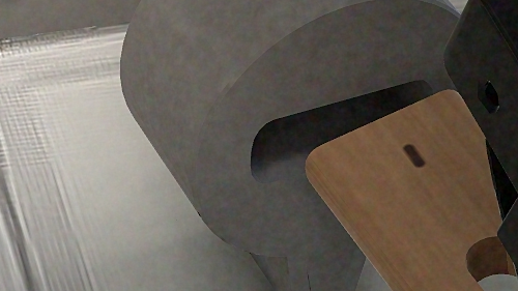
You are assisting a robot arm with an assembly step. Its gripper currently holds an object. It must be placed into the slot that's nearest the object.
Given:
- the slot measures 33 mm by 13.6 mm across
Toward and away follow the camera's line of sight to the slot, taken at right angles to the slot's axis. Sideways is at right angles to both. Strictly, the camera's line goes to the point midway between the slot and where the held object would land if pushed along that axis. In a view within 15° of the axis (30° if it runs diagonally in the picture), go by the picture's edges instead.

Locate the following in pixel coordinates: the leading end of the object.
(383, 136)
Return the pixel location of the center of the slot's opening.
(342, 131)
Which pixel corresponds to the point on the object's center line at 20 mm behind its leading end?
(447, 215)
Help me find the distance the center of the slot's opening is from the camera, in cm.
40.0 cm
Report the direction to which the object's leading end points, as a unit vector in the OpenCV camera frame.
[-0.37, -0.55, 0.75]
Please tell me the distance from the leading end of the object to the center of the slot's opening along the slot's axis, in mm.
8.7 mm
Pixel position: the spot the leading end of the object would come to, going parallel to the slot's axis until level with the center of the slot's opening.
(357, 104)
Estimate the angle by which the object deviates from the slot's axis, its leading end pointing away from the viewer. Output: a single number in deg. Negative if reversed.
1
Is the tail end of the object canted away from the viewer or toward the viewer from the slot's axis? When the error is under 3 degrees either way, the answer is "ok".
ok
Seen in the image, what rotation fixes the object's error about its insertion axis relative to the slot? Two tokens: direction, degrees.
clockwise 11
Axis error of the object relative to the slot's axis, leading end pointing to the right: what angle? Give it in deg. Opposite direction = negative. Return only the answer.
-1
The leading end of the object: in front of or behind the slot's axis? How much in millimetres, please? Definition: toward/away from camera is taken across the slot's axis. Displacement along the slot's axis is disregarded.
in front, 3.1 mm
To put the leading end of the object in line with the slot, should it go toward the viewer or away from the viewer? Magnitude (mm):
away, 3.1 mm
